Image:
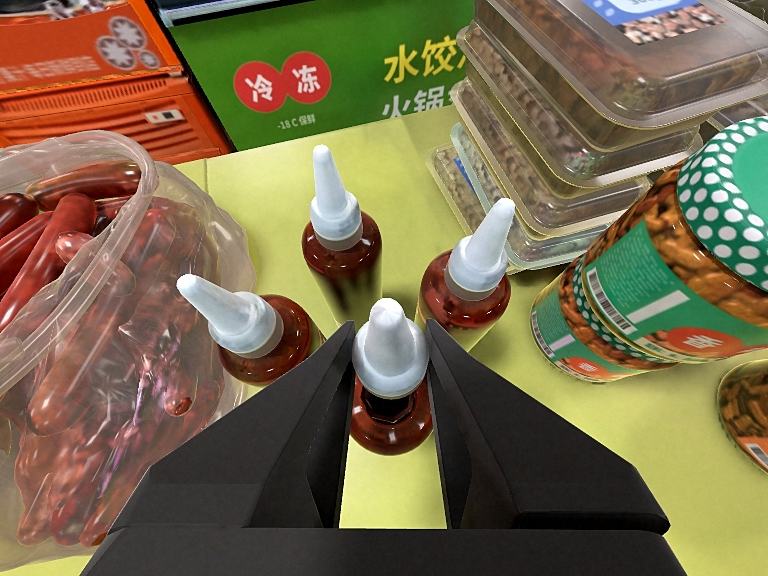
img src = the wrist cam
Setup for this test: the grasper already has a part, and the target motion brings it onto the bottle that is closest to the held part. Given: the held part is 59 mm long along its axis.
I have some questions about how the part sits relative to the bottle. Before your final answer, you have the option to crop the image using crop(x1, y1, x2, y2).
crop(290, 260, 500, 470)
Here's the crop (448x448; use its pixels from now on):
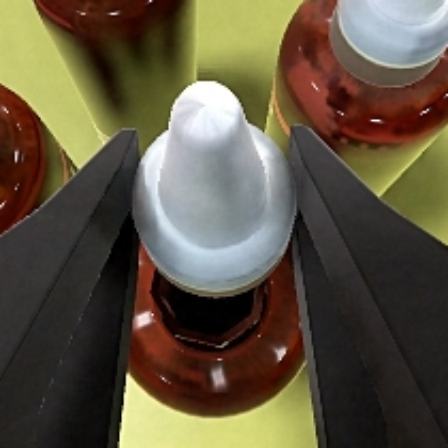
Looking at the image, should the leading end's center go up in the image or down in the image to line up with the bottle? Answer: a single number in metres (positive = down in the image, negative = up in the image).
+0.0104
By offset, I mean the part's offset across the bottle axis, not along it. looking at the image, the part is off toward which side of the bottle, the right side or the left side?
the right side
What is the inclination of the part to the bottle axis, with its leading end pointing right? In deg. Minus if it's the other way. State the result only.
0
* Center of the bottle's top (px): [209, 280]
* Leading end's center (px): [215, 219]
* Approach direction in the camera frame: [0.04, 0.42, 0.91]
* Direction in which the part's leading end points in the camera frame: [0.03, 0.42, 0.91]
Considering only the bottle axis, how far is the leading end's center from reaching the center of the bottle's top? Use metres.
Hard to tell when looking along the axis: probably 0.0000 to 0.0090 m. A look from the side would settle it.
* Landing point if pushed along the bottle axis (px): [216, 224]
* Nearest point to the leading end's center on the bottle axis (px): [208, 277]
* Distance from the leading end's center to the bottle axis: 0.0105 m
